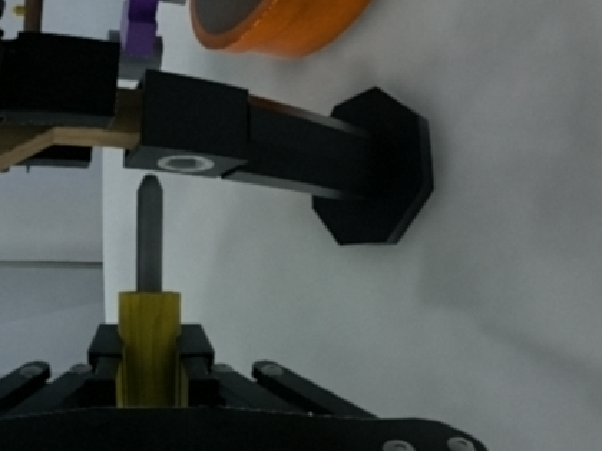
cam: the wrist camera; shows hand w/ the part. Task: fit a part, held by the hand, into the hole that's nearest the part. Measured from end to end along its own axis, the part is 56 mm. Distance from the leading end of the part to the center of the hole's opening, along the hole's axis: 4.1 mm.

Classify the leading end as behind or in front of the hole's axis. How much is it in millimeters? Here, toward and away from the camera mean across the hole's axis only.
in front, 3.6 mm

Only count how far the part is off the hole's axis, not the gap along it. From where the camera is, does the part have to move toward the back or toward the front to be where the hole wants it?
back

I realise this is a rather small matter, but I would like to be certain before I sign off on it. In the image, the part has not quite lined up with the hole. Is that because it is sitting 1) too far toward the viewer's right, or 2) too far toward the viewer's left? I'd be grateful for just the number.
2

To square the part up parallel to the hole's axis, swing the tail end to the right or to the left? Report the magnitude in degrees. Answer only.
left, 1 deg

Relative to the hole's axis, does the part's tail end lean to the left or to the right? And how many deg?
right, 1 deg

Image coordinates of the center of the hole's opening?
(185, 163)

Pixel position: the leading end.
(150, 174)

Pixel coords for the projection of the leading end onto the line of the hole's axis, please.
(185, 179)

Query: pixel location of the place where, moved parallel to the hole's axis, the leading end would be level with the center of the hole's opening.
(151, 158)
